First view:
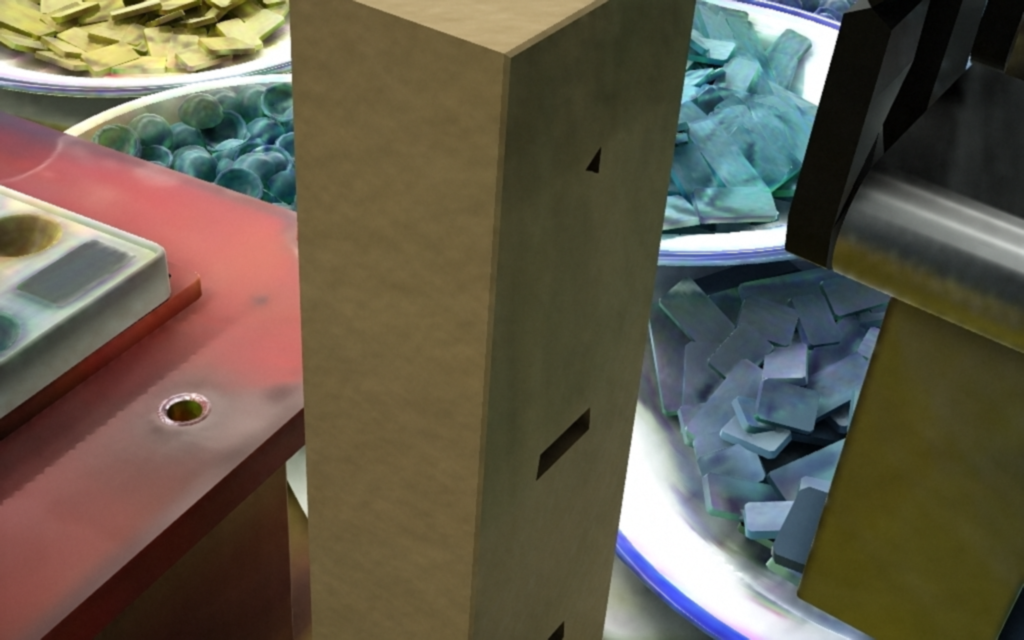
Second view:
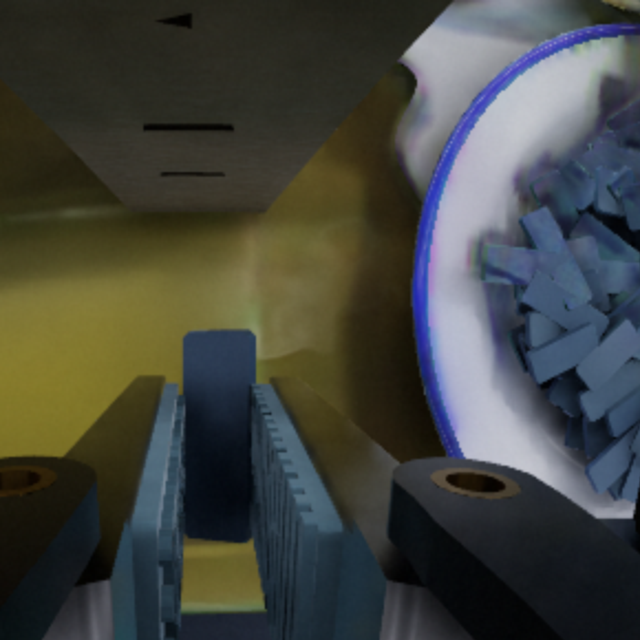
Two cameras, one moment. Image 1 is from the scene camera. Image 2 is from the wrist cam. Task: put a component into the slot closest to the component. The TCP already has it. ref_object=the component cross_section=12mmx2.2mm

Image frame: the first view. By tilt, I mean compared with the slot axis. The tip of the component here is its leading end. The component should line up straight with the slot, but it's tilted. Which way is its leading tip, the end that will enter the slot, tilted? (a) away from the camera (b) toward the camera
a
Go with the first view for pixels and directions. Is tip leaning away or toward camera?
away
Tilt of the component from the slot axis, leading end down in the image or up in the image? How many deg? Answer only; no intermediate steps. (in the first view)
5° down
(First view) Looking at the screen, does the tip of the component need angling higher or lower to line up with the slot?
Higher
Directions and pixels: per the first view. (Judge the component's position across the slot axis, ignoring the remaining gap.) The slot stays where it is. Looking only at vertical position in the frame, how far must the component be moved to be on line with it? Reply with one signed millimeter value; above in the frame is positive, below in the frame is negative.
-3.5 mm
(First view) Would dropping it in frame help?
Yes
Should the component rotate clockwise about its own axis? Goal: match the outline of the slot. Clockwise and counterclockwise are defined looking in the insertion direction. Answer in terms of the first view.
Yes
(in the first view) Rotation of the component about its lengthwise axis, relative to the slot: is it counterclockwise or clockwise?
Counterclockwise
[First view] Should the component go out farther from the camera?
No
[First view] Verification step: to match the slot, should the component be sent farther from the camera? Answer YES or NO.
NO
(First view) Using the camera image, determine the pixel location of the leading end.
(784, 520)
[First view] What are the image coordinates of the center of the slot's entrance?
(564, 442)
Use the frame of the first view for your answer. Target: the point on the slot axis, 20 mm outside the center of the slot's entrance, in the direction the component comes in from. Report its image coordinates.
(685, 501)
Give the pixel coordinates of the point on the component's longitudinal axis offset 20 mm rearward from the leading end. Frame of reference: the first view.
(926, 572)
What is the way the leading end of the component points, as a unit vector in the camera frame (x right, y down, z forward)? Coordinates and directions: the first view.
[-0.83, -0.27, 0.49]
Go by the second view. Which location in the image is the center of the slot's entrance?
(188, 127)
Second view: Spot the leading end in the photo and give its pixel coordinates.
(217, 329)
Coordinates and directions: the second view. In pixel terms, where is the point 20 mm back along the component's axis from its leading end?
(217, 454)
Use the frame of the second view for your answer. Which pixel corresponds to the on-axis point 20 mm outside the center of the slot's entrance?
(186, 249)
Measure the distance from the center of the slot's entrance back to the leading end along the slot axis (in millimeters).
32.7
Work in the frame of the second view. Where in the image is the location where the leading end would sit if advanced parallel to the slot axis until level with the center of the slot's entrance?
(220, 127)
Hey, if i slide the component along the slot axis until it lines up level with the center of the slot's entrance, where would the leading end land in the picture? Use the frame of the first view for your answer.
(582, 424)
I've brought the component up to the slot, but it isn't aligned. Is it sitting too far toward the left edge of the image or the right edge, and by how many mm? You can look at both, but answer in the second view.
The right edge, 5.0 mm
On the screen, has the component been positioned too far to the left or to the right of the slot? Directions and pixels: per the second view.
It has been positioned too far to the right.
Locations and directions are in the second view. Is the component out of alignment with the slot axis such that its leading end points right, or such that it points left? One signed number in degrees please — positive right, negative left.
0
